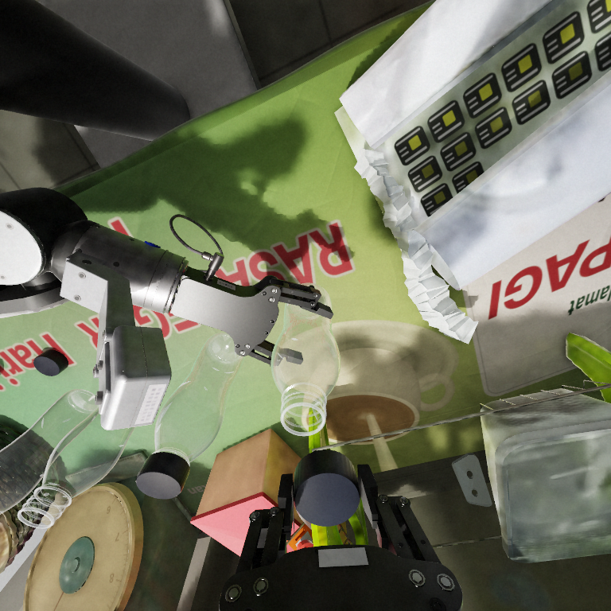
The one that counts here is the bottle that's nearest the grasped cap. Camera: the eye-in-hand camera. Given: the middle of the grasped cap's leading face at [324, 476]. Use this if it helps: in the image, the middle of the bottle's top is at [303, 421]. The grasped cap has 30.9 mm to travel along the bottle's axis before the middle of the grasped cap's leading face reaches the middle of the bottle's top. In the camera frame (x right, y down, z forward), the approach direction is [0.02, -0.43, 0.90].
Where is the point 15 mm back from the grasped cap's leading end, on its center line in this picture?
[326, 496]
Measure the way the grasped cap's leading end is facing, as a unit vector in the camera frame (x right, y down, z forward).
[-0.02, -0.20, 0.98]
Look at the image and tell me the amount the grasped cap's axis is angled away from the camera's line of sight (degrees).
44°
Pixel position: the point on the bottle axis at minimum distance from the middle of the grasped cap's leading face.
[301, 460]
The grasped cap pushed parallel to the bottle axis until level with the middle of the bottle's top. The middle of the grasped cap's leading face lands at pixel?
[323, 435]
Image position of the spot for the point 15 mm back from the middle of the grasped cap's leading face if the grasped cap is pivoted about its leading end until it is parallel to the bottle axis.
[325, 500]
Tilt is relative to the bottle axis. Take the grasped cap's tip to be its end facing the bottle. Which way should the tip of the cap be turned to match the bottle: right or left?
Right
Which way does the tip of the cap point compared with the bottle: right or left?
Left
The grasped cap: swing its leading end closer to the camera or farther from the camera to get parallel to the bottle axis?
Closer
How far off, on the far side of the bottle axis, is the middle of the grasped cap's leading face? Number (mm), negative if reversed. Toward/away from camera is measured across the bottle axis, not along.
15
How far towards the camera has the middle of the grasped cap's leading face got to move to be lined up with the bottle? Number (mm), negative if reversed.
15
